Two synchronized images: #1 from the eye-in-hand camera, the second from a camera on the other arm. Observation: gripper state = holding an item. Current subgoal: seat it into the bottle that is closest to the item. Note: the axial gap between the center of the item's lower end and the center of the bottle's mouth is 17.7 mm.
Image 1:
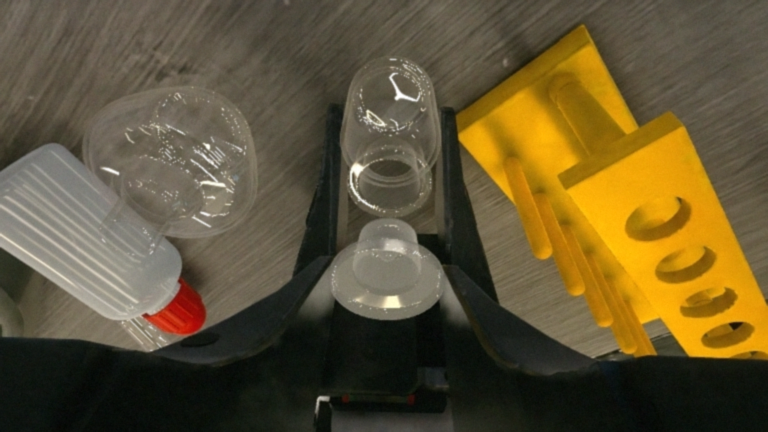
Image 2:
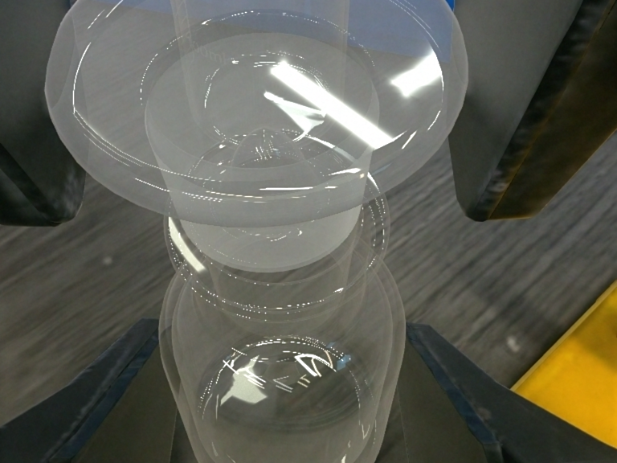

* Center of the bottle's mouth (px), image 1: [389, 186]
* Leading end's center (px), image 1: [388, 239]
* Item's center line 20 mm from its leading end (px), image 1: [386, 280]
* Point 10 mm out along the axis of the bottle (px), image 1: [389, 202]
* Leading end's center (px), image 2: [269, 195]
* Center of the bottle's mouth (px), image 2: [276, 212]
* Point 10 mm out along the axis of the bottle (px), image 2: [274, 166]
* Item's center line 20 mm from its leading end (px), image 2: [258, 59]
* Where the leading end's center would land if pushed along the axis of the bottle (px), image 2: [274, 278]
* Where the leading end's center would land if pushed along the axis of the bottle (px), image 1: [388, 208]
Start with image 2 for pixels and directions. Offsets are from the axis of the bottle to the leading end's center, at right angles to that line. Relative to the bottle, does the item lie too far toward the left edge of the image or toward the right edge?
It lies too far toward the left edge.
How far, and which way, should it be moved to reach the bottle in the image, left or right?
0.8 mm right
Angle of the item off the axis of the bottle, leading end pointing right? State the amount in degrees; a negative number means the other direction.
1
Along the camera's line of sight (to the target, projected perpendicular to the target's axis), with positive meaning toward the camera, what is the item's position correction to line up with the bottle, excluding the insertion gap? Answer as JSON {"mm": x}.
{"mm": -11.3}
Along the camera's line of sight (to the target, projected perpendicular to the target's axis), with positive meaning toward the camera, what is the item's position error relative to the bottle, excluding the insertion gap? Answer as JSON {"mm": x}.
{"mm": 11.3}
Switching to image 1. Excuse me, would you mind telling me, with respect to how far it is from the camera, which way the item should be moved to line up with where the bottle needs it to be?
Nearer the camera
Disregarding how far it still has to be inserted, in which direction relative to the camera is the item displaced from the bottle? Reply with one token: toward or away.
away
